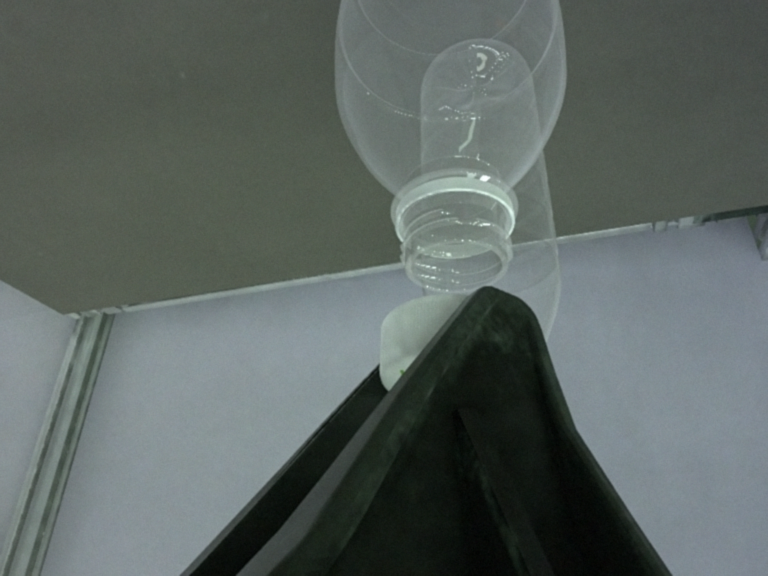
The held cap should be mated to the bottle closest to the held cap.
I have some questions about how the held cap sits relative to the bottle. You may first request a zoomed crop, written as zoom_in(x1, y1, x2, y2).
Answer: zoom_in(350, 210, 570, 430)
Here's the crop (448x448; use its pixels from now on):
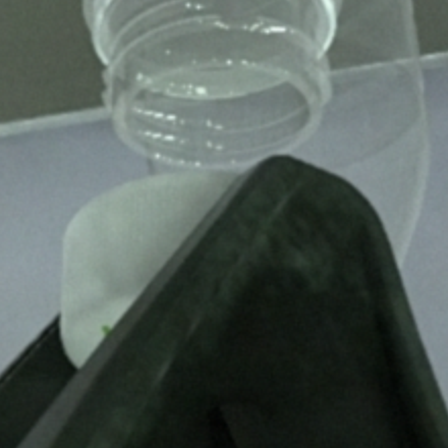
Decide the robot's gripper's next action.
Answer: Swing the held cap's rear end 7 degrees to the far side, pivoting on its leading end. Move the held cap 2.2 mm right and 1.5 mm to the far side. Then push it straight on.
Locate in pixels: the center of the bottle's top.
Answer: (216,119)
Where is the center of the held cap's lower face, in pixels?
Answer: (201,249)
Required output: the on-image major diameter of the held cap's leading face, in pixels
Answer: 278
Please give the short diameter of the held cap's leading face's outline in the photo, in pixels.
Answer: 145
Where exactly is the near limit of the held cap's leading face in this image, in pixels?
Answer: (197,169)
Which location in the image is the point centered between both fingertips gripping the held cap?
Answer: (126,244)
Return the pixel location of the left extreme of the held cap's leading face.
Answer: (64,251)
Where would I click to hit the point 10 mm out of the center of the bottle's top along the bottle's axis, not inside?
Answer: (219,194)
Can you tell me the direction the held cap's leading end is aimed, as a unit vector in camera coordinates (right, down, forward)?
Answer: [0.05, -0.81, 0.59]
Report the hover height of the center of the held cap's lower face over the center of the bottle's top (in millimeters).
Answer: 17.6
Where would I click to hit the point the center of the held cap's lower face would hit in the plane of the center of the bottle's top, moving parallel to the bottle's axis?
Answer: (196,113)
